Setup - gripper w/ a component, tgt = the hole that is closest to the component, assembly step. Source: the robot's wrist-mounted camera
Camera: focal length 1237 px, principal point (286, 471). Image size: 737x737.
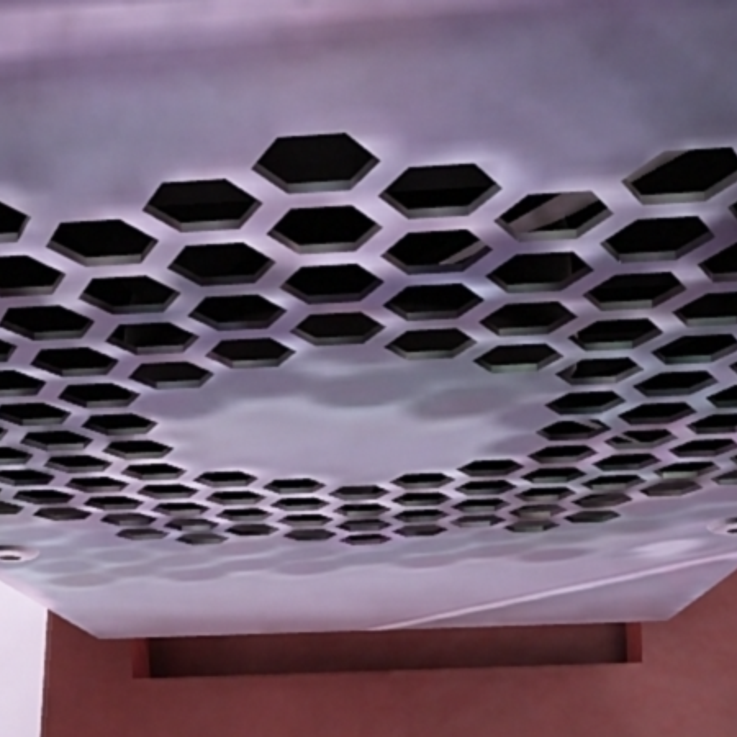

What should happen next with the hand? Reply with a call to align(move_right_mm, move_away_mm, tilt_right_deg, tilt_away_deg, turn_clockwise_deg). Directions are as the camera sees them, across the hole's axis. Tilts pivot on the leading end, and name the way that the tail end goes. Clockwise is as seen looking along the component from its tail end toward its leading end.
align(-0.1, -0.2, 0, 5, 0)
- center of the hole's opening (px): (375, 485)
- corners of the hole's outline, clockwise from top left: (139, 332), (605, 305), (646, 662), (128, 679)
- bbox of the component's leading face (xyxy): [99, 219, 667, 638]
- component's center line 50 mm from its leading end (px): (358, 291)
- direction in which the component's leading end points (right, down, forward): [0.09, 0.27, 0.96]
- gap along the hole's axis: 27.4 mm
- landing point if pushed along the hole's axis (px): (375, 484)
